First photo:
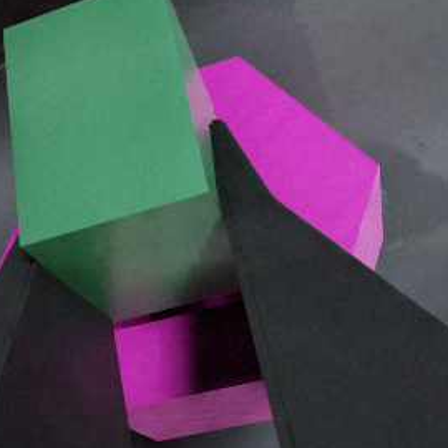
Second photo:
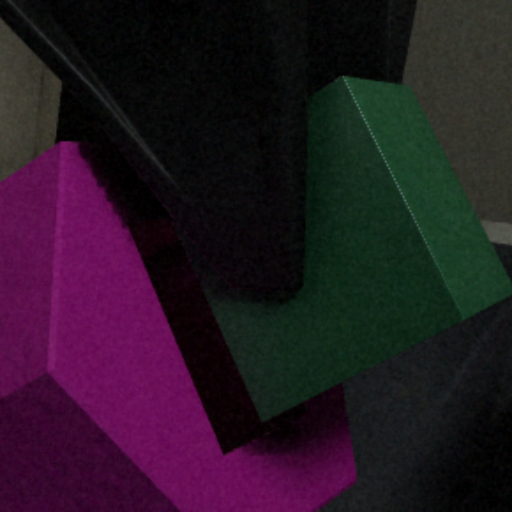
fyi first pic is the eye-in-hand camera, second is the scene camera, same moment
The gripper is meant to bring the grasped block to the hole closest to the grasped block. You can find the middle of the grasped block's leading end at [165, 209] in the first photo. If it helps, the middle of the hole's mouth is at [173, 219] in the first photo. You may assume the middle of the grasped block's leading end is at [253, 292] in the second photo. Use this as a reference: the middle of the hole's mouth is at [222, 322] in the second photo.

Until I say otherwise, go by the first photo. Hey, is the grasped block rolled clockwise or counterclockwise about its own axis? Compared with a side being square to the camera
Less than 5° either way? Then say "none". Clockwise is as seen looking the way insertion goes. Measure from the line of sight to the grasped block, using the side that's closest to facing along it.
clockwise
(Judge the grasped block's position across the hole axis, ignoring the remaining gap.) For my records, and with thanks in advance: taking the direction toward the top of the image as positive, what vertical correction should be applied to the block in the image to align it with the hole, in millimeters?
+1.6 mm
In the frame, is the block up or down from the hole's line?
It's down from the line in the frame.
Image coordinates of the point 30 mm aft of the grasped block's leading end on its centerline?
[108, 123]
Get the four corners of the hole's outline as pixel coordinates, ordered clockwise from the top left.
[100, 155], [221, 118], [261, 295], [121, 329]
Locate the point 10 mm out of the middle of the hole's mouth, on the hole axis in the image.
[158, 197]
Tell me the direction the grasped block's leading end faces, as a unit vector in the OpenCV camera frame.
[0.32, 0.40, 0.86]
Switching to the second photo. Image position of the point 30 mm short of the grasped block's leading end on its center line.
[402, 208]
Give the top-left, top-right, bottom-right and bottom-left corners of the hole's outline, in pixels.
[126, 221], [220, 213], [308, 412], [223, 456]
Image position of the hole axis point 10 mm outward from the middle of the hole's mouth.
[268, 296]
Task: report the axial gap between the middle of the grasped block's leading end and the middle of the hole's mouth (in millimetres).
8.0 mm
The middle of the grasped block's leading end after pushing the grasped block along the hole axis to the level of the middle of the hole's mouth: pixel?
[216, 313]
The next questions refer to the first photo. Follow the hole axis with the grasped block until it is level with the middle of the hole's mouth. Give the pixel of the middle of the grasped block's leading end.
[177, 226]
